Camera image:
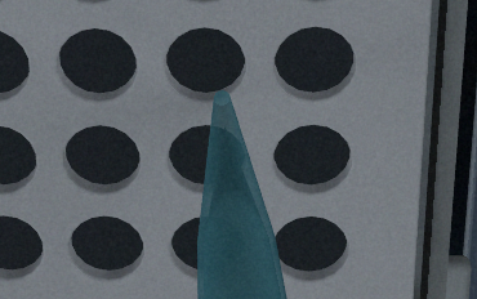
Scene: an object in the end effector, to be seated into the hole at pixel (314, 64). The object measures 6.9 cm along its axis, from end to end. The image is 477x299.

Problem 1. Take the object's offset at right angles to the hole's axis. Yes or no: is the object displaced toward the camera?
No
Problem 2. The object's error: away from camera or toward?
Away from the camera.
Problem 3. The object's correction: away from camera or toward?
Toward the camera.
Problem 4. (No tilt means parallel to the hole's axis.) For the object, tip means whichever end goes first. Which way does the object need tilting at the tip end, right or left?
Right
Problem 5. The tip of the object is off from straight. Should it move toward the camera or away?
toward
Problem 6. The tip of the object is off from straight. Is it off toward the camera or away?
away
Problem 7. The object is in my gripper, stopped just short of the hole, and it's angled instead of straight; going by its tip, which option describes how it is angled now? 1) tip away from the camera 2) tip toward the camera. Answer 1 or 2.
1
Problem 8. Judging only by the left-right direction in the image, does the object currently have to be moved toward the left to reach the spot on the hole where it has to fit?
No
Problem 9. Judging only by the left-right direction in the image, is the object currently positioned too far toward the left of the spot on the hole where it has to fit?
Yes
